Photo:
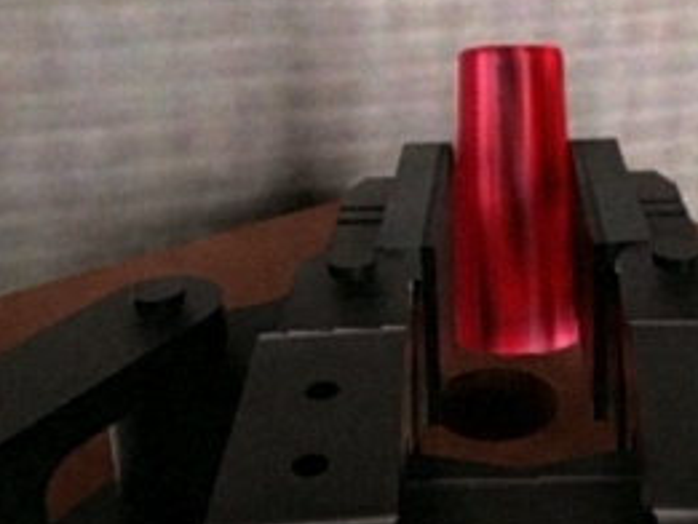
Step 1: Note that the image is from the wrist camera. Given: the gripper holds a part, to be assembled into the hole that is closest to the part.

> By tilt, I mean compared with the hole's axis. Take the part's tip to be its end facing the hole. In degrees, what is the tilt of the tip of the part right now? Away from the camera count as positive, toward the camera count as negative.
-18°

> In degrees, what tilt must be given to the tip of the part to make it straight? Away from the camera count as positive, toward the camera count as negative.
+18°

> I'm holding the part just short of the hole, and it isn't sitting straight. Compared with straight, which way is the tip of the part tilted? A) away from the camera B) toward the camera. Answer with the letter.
B

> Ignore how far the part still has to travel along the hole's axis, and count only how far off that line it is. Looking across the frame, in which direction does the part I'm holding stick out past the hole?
To the right.

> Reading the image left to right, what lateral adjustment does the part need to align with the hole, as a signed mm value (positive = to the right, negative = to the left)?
-3.1 mm

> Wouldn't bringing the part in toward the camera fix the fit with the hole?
Yes
